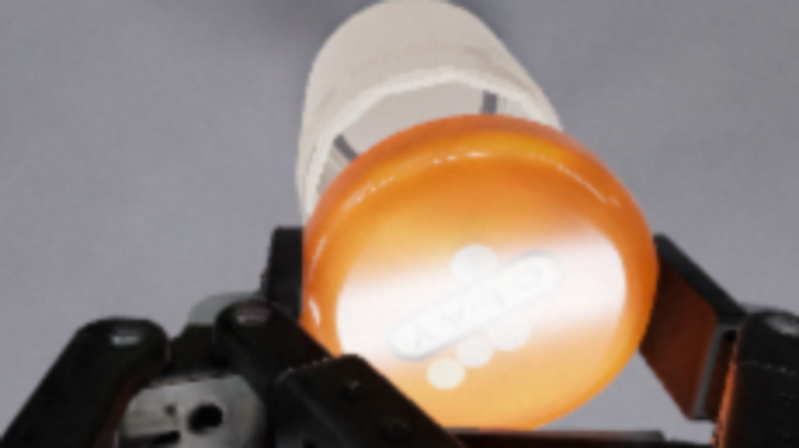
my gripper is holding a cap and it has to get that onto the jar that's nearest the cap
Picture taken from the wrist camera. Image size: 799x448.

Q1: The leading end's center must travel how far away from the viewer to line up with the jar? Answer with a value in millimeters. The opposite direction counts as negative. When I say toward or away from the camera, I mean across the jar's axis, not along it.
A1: -4.8
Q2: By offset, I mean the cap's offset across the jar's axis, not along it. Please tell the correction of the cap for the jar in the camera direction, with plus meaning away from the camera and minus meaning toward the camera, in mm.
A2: -4.8 mm
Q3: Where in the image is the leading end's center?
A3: (466, 273)
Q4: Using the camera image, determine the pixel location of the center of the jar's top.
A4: (438, 204)
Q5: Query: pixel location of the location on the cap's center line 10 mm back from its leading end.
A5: (474, 298)
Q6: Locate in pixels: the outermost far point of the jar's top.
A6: (470, 311)
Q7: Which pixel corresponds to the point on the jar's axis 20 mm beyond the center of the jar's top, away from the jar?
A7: (449, 242)
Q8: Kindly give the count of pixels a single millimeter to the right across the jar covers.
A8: 4.2
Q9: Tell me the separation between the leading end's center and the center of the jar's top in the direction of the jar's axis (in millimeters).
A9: 26.7
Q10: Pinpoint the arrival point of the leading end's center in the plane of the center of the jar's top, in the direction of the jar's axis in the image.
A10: (449, 219)
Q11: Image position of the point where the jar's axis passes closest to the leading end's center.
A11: (453, 256)
